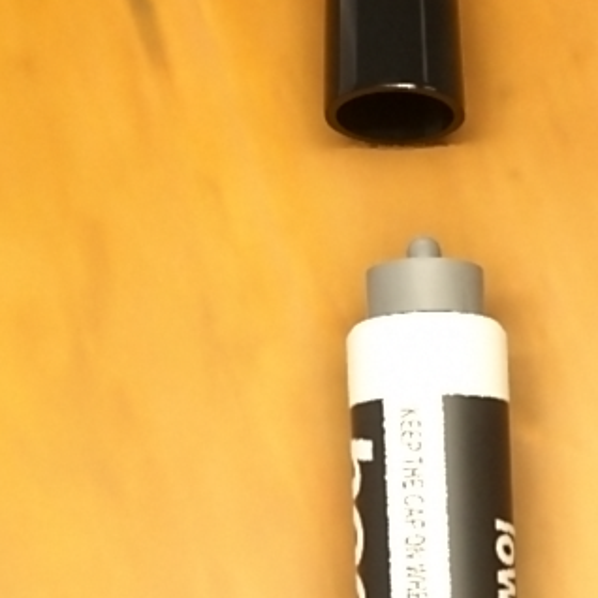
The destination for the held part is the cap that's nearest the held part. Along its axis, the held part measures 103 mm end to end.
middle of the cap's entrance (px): (395, 116)
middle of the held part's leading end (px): (423, 235)
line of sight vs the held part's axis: 74°
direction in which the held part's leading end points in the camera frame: [-0.05, -1.00, 0.07]
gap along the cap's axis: 17.3 mm
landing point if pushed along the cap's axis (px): (418, 90)
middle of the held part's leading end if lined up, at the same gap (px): (399, 256)

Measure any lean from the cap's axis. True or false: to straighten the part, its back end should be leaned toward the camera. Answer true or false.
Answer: true

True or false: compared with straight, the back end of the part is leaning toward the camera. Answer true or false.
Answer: false

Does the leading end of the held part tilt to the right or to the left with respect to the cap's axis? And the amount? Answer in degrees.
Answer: left, 1°

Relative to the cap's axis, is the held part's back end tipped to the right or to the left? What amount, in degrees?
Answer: right, 1°

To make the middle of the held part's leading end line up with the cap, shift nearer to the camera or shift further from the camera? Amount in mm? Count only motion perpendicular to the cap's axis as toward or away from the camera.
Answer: further, 7.4 mm

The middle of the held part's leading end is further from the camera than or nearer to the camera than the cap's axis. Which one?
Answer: nearer
